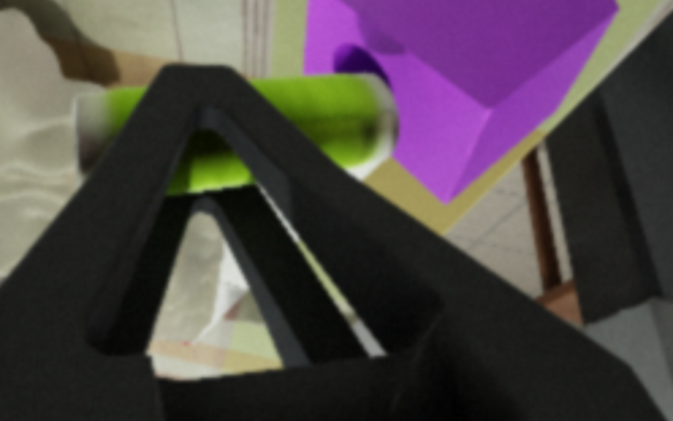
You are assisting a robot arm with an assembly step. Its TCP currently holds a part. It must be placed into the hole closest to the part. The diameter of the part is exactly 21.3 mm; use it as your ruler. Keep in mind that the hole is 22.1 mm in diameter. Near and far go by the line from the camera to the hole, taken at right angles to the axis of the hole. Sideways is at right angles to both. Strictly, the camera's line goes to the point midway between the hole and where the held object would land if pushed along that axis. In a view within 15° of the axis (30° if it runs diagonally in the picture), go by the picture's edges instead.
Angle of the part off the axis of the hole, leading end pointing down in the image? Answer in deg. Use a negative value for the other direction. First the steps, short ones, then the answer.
Leading end at (374, 117)
50 mm back along its center line: (157, 140)
If it were straight, that would be at (188, 245)
The difference has a component of 104.2 px up in the image
At about 5.23 px/mm, that's 104.2 / 5.23 = 19.9 mm
Its back end leans asin(19.9 / 50) = 23° that way, so its leading end points down in the image
Answer: 23
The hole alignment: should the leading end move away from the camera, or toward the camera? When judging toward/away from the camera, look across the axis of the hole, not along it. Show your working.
Leading end at (374, 117), hole at (361, 81)
Gap along the axis ≈ 10.6 mm
Pushed straight in, it lands at (405, 95)
Its miss has a component of 27.4 px toward the camera
Scale that way ≈ 2.22 px/mm
Offset = 27.4 / 2.22 = 12.3 mm
Answer: away
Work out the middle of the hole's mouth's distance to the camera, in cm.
14.2 cm
